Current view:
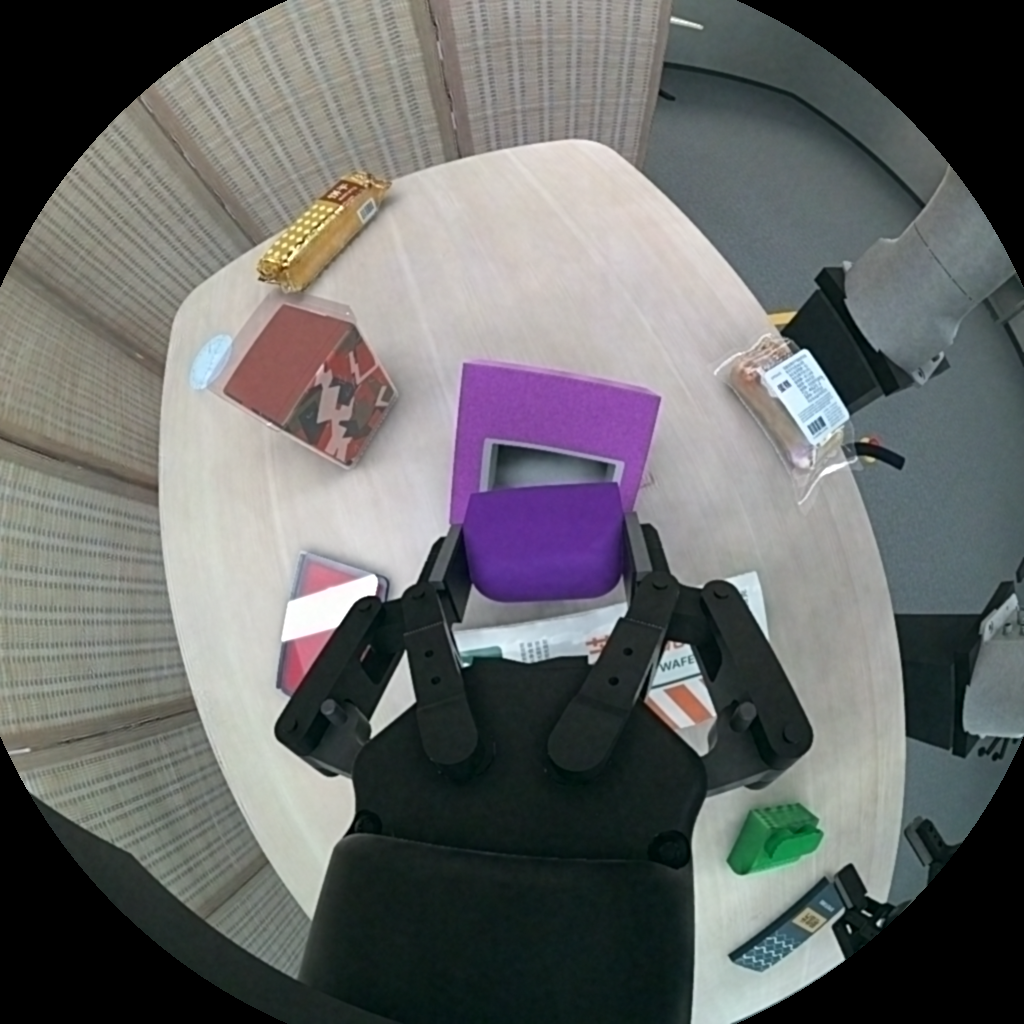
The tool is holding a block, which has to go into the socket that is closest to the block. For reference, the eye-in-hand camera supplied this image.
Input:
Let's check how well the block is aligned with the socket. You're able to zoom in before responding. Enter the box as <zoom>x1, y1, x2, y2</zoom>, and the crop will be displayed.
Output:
<zoom>410, 380, 660, 630</zoom>
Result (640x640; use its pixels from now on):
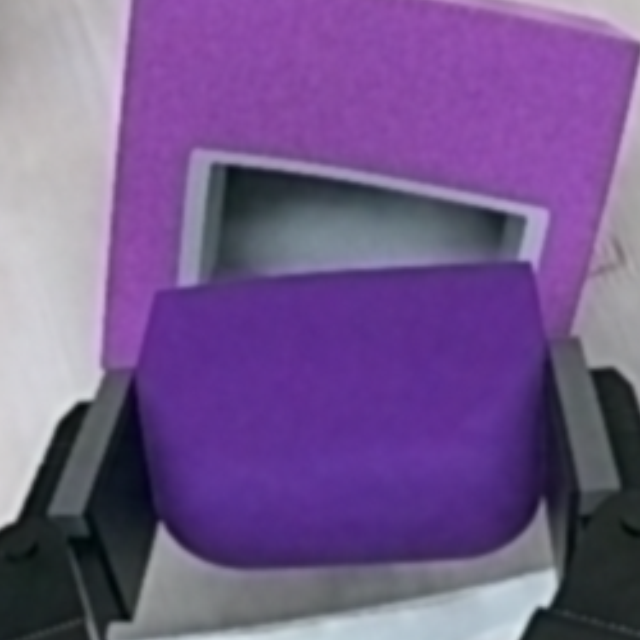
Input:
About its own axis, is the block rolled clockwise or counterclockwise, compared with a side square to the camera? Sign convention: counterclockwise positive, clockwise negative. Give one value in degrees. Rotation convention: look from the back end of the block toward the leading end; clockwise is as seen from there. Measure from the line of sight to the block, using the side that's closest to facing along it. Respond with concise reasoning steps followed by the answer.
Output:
Across its leading end, its midline runs from (173,347) to (532,323)
Square to the camera, that would run from (169,332) to (530,338)
So it's rolled about 7° counterclockwise
Answer: 7
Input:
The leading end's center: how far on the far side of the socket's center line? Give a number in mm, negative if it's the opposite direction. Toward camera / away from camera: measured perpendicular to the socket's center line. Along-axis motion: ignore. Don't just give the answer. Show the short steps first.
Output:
Leading end at (350,335), socket at (357,262)
Gap along the axis ≈ 36.8 mm
Pushed straight in, it lands at (359,259)
Its miss has a component of 2.3 px toward the camera
Scale that way ≈ 4.56 px/mm
Offset = 2.3 / 4.56 = 0.5 mm
Answer: -0.5
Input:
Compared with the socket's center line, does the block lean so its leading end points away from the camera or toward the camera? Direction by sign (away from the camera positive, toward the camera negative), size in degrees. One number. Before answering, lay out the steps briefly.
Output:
If it were straight, the block would be seen about 25° from end-on
It's seen about 45° from end-on
Its back end leans 45 - 25 = 20° away from the camera, so its leading end points toward the camera
Answer: -20
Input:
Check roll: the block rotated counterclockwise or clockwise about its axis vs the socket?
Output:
counterclockwise
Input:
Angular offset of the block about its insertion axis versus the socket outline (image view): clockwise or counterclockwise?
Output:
counterclockwise
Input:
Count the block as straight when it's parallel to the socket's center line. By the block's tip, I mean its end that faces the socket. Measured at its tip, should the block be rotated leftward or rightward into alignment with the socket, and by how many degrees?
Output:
Rightward, 4°
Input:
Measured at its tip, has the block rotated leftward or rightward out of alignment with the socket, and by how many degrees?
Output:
Leftward, 4°
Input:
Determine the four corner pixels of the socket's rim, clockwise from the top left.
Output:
(210,157), (530,214), (493,362), (193,308)
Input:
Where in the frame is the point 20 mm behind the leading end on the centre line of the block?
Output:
(348,426)
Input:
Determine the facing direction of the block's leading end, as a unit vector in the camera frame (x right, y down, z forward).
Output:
[0.07, -0.71, 0.70]
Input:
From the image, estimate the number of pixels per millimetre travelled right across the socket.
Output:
4.9
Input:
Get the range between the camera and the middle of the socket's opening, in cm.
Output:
20.3 cm
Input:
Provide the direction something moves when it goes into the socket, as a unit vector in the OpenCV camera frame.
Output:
[0.13, -0.42, 0.90]
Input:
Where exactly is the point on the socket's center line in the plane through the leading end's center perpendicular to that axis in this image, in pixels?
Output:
(348,337)
